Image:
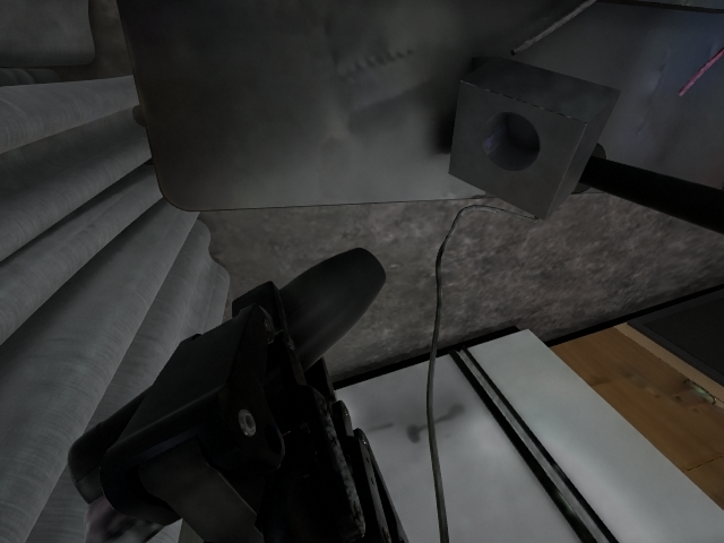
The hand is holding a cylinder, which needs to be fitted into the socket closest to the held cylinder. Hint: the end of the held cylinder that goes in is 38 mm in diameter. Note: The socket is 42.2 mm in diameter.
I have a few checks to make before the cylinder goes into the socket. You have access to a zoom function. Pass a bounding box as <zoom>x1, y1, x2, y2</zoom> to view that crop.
<zoom>210, 0, 560, 350</zoom>
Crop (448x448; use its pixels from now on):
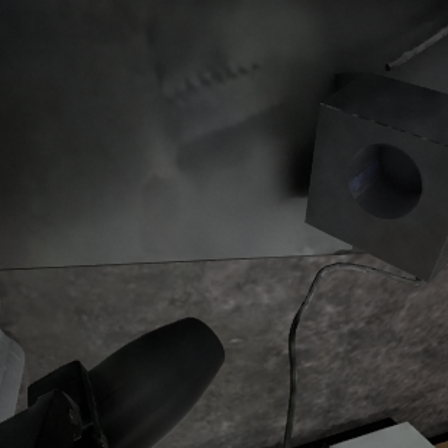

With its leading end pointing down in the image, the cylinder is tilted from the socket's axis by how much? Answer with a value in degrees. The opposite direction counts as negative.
1

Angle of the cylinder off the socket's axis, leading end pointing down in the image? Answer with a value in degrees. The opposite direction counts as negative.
1

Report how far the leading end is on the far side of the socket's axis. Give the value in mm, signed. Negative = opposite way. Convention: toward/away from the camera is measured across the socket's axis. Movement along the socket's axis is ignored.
4.9

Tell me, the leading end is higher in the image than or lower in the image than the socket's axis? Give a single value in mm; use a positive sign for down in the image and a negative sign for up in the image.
2.0

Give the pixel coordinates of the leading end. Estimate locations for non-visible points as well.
(206, 339)

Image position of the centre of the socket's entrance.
(382, 183)

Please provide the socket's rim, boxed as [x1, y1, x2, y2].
[348, 143, 422, 219]

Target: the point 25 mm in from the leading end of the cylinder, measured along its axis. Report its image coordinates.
(163, 374)

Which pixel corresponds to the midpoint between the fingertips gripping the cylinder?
(87, 413)

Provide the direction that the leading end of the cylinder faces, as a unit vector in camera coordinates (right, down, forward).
[0.71, -0.59, 0.39]

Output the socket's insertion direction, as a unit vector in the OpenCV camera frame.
[0.70, -0.60, 0.38]

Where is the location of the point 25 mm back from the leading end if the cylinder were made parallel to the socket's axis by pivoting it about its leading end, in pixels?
(163, 375)

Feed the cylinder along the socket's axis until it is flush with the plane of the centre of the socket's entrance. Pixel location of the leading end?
(379, 191)

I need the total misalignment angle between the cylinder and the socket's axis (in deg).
1
